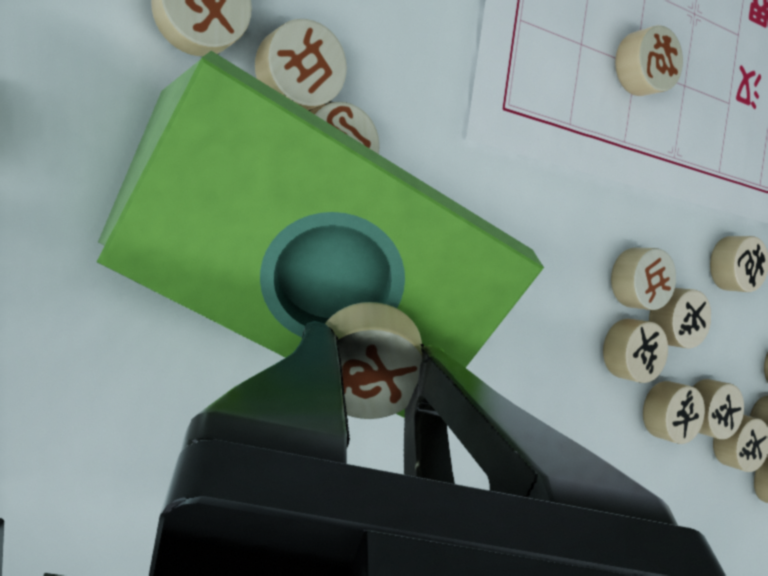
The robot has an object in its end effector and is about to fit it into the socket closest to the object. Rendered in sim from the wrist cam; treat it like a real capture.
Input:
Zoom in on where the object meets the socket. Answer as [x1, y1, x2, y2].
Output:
[150, 176, 550, 576]
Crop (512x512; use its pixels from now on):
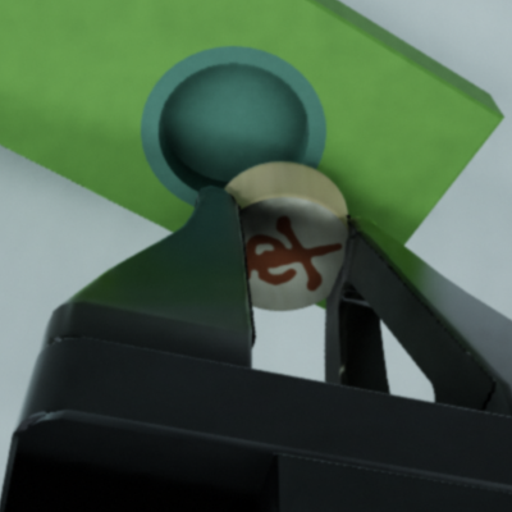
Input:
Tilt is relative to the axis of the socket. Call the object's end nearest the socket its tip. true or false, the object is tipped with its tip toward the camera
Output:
true
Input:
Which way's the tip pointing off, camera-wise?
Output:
Toward the camera.
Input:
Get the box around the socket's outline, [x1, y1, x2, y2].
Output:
[158, 63, 308, 200]
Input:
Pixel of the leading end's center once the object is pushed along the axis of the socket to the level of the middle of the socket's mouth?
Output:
(279, 204)
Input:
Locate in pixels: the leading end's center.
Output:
(280, 216)
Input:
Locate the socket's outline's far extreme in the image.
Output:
(236, 200)
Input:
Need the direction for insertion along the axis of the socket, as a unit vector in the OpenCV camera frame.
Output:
[-0.05, -0.42, 0.91]
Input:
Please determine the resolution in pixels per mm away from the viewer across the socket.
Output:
5.0
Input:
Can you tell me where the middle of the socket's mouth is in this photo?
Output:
(234, 134)
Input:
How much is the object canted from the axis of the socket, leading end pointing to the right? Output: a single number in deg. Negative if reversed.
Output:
0
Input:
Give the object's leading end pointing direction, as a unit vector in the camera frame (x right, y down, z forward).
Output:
[-0.06, -0.49, 0.87]
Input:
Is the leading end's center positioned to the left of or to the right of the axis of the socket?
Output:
right
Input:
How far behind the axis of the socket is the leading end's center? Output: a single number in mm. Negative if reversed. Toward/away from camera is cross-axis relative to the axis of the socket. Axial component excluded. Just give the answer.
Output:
14.9
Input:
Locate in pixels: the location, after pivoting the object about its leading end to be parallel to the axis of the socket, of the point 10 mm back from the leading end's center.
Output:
(282, 244)
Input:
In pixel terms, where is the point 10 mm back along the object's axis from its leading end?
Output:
(282, 248)
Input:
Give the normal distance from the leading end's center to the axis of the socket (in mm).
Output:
17.0 mm
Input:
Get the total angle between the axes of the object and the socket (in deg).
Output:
5 deg
